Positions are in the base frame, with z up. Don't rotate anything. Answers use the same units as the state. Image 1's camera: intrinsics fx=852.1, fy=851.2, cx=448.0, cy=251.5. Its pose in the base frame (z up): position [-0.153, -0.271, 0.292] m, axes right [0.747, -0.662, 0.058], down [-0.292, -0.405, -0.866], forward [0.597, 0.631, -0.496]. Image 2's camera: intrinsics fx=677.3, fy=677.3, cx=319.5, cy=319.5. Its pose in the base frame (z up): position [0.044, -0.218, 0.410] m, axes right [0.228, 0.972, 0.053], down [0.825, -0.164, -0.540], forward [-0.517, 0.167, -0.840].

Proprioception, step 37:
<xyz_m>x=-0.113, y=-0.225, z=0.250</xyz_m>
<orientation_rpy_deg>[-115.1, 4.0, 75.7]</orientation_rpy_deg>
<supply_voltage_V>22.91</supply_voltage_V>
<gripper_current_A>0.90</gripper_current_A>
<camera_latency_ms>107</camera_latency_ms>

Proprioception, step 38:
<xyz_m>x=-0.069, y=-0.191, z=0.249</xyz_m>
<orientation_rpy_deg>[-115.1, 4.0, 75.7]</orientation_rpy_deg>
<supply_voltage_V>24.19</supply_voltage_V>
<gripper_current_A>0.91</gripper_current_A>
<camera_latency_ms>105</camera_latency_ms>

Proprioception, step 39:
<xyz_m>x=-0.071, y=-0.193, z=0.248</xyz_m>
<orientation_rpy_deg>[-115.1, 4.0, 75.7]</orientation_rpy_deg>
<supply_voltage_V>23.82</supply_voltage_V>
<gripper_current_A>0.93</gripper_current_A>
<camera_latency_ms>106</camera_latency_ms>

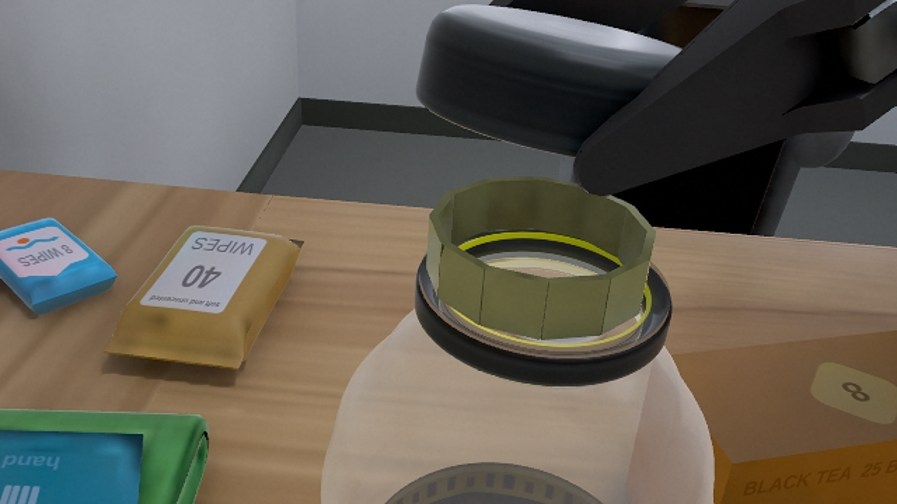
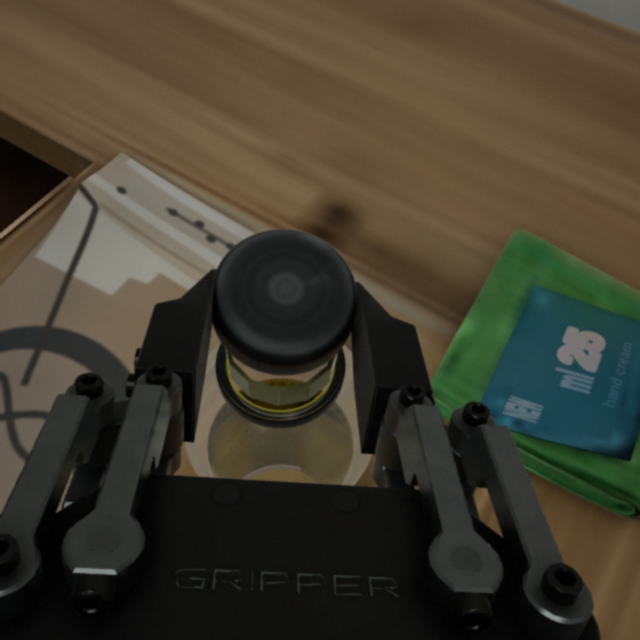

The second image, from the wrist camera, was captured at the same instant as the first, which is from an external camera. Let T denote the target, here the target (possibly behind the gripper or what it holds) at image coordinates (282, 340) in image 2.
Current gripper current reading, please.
0.93 A
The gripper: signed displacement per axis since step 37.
x=0.042, y=0.032, z=-0.002
